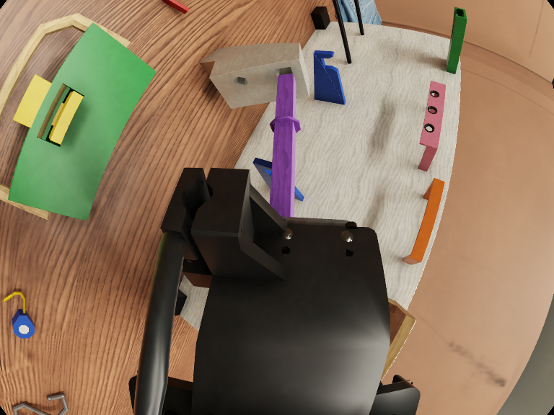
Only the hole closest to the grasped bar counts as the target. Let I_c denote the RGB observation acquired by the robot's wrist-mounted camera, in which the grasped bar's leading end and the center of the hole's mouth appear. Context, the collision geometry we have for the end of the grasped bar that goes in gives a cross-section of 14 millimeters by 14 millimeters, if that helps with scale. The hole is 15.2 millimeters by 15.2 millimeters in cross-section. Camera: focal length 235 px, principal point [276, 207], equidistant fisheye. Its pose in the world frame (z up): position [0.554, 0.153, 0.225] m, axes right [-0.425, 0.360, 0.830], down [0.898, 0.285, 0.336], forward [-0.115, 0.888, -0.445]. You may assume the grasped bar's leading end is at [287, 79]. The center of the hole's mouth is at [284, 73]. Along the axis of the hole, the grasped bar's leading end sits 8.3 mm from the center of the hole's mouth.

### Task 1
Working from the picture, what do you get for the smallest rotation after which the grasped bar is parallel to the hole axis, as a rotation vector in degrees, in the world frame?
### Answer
[0, 1, 0]

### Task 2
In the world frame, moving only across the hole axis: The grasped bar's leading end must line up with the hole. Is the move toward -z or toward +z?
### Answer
-z

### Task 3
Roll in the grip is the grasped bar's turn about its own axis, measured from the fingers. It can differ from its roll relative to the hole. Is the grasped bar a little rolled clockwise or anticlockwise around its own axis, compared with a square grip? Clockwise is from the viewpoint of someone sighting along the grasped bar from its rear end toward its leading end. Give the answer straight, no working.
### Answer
anticlockwise

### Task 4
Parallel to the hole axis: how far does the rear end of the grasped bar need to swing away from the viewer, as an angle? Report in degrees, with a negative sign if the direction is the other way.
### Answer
+0.4

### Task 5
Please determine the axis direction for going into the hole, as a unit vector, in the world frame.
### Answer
[-0.92, 0.00, -0.39]

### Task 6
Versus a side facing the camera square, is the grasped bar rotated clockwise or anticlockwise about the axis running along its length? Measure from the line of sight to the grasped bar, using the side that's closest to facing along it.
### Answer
anticlockwise
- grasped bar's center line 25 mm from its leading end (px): [286, 98]
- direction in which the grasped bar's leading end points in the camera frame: [0.05, -0.96, 0.29]
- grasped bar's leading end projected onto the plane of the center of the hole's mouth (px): [287, 73]
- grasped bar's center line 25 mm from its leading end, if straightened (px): [285, 98]
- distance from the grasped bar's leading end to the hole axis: 0.29 cm
